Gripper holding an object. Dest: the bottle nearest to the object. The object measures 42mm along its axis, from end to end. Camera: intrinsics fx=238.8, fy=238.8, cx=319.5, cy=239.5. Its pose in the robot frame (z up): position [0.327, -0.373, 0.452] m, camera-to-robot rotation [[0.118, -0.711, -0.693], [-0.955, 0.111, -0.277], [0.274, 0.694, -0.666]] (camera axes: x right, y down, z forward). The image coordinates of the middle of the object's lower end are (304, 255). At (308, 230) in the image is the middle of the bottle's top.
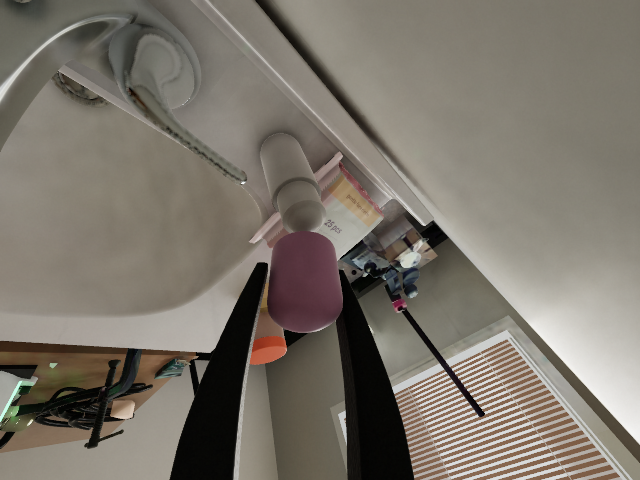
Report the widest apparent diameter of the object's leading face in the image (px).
64 px
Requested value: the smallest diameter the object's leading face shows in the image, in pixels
45 px
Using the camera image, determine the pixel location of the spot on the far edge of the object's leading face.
(310, 275)
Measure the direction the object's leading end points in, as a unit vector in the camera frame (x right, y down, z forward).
[-0.07, -0.66, 0.75]
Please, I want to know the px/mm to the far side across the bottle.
1.1
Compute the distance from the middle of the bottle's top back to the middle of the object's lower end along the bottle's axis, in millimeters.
19.8 mm
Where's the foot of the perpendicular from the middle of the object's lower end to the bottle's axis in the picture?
(317, 252)
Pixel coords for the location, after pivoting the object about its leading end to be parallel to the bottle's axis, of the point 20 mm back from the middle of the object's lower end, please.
(312, 283)
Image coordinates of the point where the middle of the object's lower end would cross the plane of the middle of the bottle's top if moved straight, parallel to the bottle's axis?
(296, 232)
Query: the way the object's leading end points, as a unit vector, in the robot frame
[-0.06, -0.21, -0.98]
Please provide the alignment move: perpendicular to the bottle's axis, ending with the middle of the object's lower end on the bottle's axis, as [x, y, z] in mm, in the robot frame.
[0.9, -7.9, 0.0]
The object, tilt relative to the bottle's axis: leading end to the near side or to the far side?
far side
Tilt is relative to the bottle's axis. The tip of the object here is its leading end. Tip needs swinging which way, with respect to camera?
Toward the camera.
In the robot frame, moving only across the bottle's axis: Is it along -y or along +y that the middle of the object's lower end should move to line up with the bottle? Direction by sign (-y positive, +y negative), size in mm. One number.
7.9
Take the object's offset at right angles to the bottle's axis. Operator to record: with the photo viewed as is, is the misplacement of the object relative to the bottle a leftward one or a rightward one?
Leftward
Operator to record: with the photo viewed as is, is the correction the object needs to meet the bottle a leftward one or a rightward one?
Rightward
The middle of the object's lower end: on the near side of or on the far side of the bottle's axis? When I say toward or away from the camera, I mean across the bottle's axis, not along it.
near side
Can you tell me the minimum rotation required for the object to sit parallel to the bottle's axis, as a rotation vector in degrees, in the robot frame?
[12, -3, 0]
